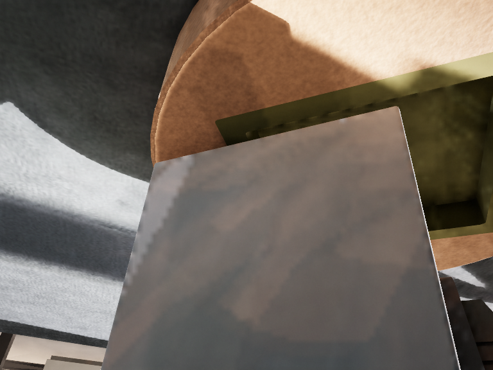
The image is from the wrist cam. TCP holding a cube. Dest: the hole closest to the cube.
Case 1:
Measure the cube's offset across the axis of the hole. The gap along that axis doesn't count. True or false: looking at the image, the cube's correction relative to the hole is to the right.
True
